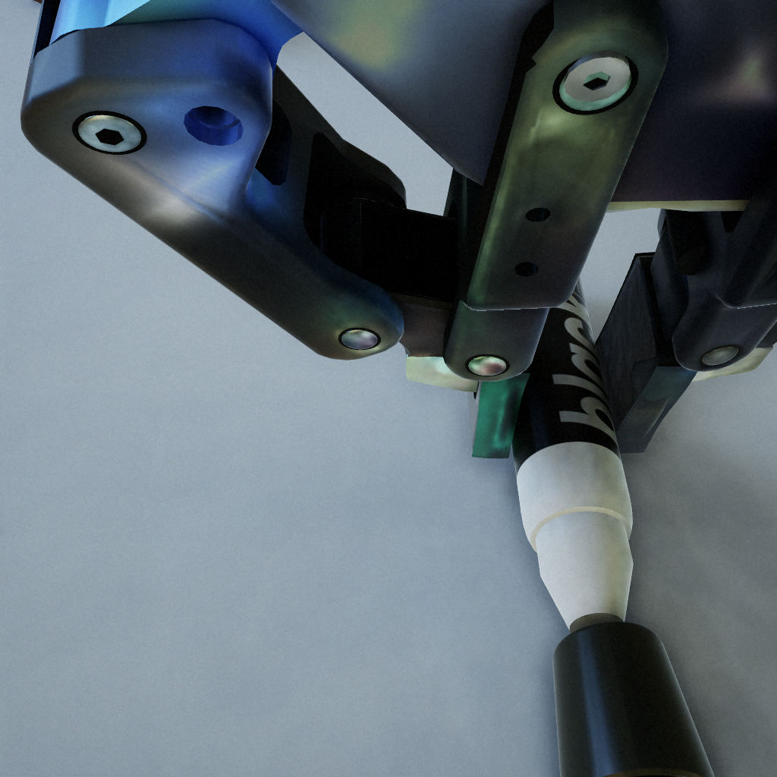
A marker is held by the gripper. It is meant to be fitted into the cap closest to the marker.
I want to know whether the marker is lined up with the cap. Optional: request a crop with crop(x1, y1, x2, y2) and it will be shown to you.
crop(390, 380, 740, 730)
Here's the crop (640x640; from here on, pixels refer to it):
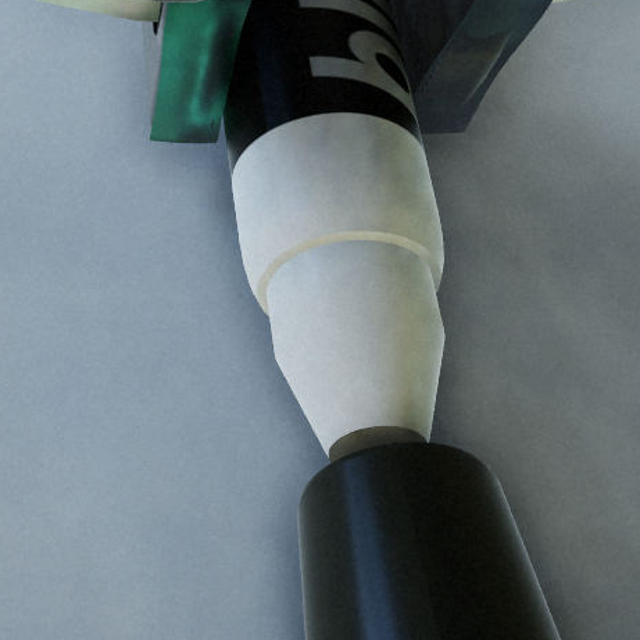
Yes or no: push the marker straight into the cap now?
No. Swing the marker's back end 4° away from the viewer, pivoting on its leading end. Shift the marker 0.07 cm to the right and 0.23 cm away from the viewer. Then guide it straight in.
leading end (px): [378, 451]
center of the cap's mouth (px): [397, 498]
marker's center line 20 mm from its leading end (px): [341, 250]
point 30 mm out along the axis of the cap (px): [334, 219]
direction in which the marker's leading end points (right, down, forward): [0.00, 0.71, -0.70]
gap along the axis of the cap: 0.31 cm
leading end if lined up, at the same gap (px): [389, 465]
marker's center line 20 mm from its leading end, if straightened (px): [336, 261]
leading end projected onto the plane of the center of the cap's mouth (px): [385, 484]
